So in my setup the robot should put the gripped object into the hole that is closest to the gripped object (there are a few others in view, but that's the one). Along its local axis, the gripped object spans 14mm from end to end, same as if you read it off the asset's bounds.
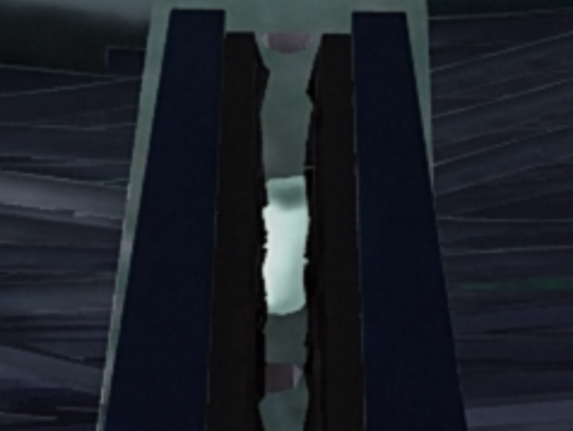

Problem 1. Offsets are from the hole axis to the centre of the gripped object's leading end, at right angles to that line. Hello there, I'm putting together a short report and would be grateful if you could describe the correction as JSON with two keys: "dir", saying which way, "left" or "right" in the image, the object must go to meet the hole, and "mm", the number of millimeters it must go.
{"dir": "left", "mm": 1}
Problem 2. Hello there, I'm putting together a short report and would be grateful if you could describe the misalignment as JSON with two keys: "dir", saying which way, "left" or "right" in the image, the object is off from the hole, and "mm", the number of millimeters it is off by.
{"dir": "right", "mm": 1}
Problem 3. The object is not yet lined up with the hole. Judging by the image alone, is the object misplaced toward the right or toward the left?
Toward the right
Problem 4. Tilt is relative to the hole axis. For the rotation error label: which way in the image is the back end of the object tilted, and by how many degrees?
Right, 4°
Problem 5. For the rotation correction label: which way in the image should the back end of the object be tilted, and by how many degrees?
Left, 4°
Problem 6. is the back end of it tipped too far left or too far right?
right
